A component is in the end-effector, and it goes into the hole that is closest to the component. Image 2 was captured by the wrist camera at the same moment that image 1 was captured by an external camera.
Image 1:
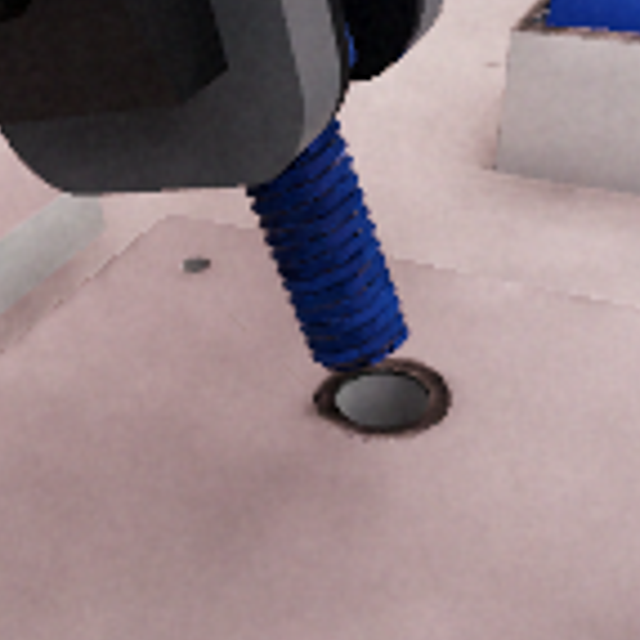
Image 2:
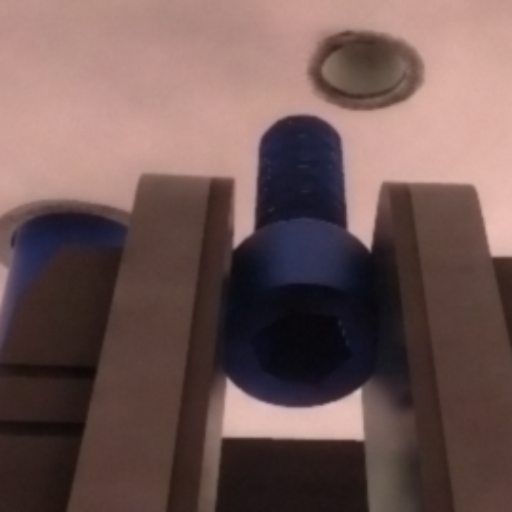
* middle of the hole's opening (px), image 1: x=382, y=396
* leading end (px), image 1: x=360, y=345
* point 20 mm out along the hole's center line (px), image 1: x=389, y=194
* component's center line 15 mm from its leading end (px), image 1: x=295, y=167
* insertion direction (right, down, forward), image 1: [0.05, 0.71, 0.70]
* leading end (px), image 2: x=300, y=147
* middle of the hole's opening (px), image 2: x=363, y=72
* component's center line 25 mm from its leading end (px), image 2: x=301, y=321
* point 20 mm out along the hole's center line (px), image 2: x=368, y=234
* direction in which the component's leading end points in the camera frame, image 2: [-0.08, -0.48, 0.87]
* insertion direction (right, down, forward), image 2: [-0.04, -0.76, 0.65]
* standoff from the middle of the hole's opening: 10 mm
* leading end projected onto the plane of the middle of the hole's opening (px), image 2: x=302, y=70
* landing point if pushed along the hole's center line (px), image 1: x=360, y=439
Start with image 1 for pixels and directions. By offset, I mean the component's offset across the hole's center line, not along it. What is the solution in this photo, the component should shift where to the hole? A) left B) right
B
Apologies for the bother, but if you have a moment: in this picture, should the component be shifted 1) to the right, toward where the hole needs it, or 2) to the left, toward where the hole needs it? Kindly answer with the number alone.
1
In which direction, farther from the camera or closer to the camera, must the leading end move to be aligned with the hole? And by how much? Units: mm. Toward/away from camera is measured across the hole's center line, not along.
farther, 6 mm
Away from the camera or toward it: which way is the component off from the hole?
toward
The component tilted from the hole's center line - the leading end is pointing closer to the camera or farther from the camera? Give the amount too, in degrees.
closer, 7°
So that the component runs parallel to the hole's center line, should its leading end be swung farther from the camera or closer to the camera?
farther
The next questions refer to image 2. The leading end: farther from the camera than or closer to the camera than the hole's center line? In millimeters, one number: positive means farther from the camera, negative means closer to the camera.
0
